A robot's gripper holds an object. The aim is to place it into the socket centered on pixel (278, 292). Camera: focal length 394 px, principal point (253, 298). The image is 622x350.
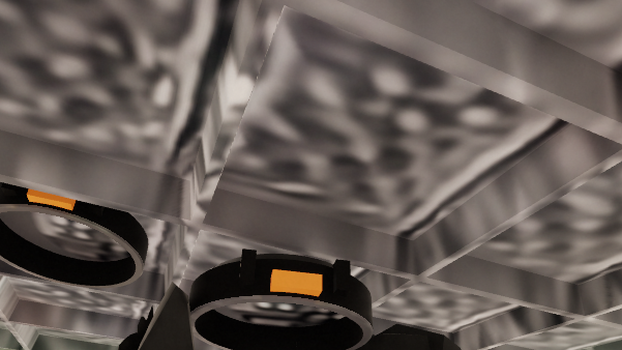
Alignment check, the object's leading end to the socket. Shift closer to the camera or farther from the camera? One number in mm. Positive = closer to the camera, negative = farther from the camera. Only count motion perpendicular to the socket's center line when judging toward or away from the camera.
-28.0
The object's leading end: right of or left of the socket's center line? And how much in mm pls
right, 0.5 mm
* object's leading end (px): (279, 292)
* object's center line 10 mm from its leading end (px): (277, 327)
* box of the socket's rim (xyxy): [172, 228, 411, 332]
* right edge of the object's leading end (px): (362, 296)
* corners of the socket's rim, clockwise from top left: (199, 228), (411, 279), (326, 332), (172, 303)
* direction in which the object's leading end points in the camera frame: [0.07, -0.91, 0.40]
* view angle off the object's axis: 65.5°
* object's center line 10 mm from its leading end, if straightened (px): (278, 327)
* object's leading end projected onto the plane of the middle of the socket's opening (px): (281, 250)
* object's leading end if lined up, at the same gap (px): (276, 328)
